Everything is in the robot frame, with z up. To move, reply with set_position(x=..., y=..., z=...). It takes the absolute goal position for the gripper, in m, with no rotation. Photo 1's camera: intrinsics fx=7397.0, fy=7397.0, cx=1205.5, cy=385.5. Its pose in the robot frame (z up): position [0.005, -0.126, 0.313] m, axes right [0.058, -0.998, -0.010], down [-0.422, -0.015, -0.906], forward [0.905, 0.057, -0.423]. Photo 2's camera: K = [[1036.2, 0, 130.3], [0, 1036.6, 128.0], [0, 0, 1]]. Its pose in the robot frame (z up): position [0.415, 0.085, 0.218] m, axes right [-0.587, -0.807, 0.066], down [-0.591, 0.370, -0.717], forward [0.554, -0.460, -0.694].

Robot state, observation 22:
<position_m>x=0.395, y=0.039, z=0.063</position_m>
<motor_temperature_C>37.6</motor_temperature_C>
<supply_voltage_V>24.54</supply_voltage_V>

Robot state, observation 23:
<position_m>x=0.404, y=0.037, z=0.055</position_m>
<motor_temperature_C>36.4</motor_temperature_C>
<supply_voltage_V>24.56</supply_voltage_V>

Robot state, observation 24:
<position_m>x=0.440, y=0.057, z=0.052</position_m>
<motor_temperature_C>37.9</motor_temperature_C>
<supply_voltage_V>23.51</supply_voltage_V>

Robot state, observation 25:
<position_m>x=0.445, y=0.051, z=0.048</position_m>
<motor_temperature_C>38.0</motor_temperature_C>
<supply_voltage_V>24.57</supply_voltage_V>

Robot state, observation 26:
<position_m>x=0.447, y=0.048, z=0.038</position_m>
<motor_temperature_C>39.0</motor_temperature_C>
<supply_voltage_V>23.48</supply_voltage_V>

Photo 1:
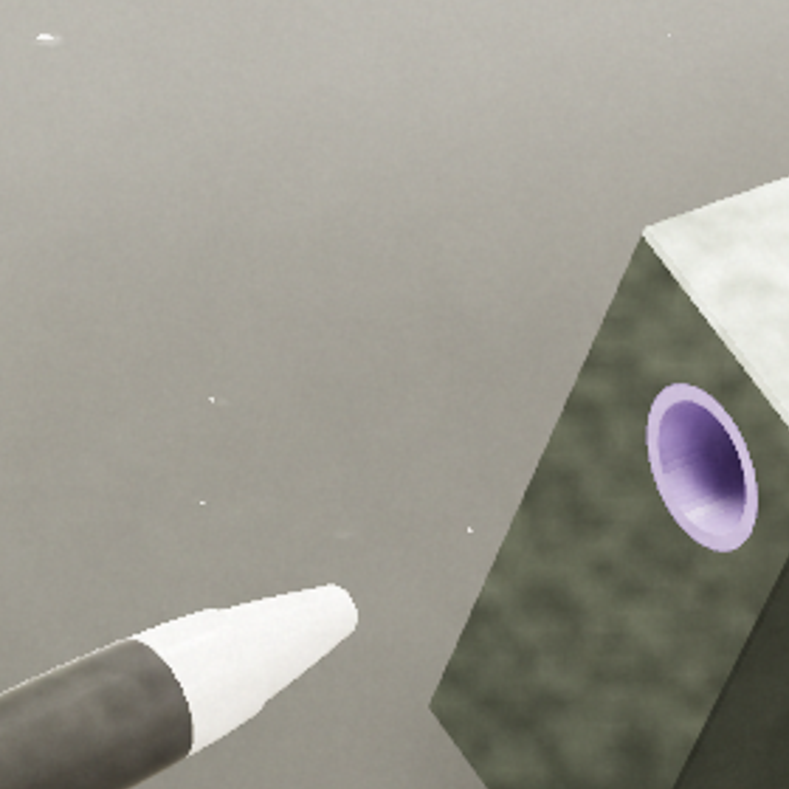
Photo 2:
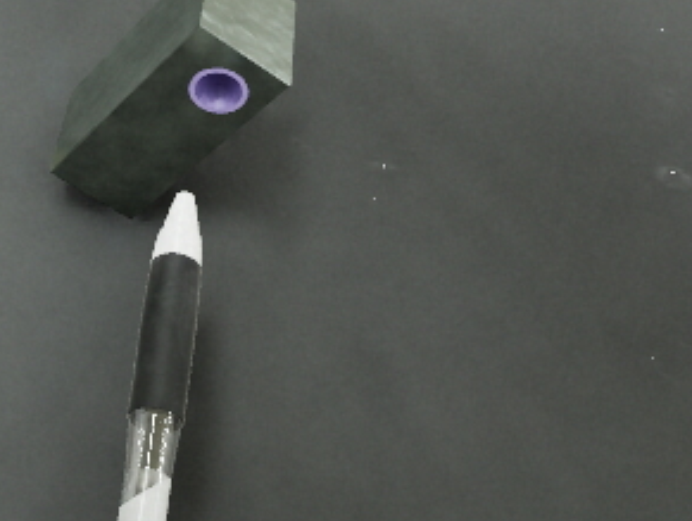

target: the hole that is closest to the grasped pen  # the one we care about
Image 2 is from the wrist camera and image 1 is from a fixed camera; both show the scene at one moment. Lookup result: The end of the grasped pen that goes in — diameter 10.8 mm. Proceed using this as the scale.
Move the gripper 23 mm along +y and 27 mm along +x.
set_position(x=0.474, y=0.071, z=0.038)
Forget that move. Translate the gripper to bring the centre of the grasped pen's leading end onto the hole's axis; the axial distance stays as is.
set_position(x=0.444, y=0.045, z=0.041)
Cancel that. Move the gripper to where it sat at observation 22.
set_position(x=0.395, y=0.039, z=0.063)
